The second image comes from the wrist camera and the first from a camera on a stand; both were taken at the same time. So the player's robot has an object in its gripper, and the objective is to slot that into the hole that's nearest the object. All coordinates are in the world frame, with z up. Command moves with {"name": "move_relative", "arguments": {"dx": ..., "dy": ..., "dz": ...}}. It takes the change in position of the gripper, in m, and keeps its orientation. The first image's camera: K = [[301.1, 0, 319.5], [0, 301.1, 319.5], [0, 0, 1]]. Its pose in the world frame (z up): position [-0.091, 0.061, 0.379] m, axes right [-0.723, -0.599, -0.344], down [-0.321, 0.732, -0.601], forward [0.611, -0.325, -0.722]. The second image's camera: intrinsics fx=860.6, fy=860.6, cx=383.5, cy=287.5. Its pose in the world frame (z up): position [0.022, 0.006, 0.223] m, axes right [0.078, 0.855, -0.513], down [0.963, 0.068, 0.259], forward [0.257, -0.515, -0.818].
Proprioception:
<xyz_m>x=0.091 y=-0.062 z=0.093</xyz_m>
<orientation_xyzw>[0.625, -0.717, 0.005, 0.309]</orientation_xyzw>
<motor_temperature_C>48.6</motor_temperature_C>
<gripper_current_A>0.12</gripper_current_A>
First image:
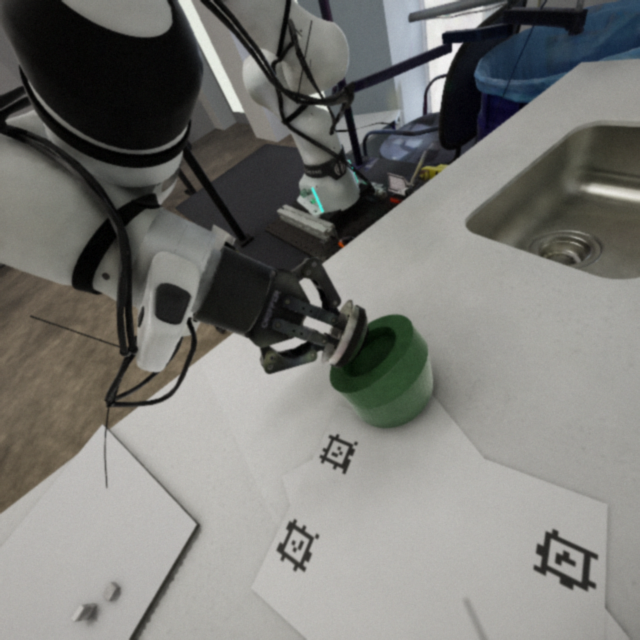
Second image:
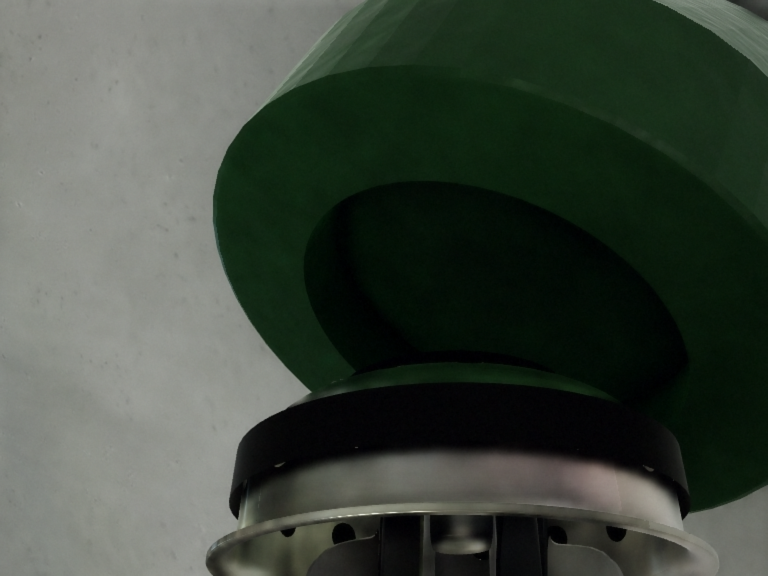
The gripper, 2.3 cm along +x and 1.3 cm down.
{"name": "move_relative", "arguments": {"dx": 0.023, "dy": 0.000, "dz": -0.013}}
